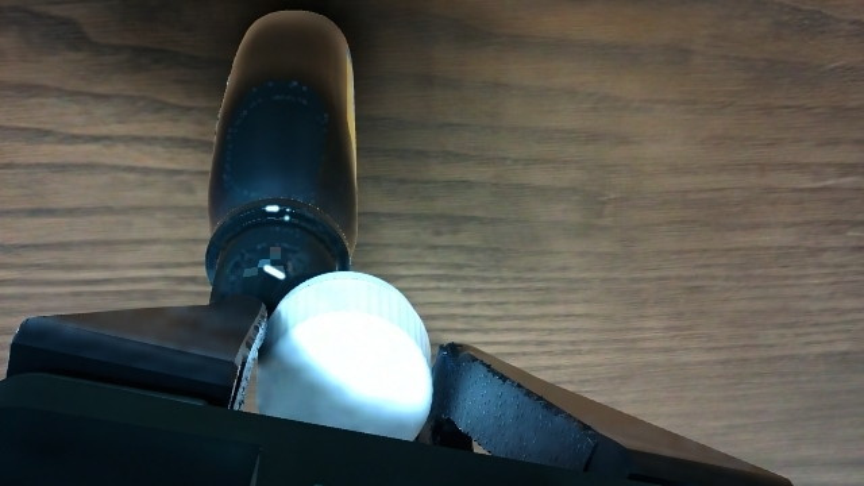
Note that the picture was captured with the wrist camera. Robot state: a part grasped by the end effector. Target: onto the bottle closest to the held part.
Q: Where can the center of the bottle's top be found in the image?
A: [273, 311]

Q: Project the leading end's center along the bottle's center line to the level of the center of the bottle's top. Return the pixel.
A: [344, 317]

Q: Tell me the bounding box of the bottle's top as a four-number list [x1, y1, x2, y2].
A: [208, 258, 336, 360]

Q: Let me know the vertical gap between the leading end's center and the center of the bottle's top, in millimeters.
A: 8 mm

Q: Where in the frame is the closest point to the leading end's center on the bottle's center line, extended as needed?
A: [270, 337]

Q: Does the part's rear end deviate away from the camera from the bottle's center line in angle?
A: no

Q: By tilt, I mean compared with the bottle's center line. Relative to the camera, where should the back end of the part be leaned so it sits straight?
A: Away from the camera

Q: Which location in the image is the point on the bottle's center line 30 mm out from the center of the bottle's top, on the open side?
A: [260, 421]

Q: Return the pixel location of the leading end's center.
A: [344, 343]

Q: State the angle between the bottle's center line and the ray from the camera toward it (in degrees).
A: 37°
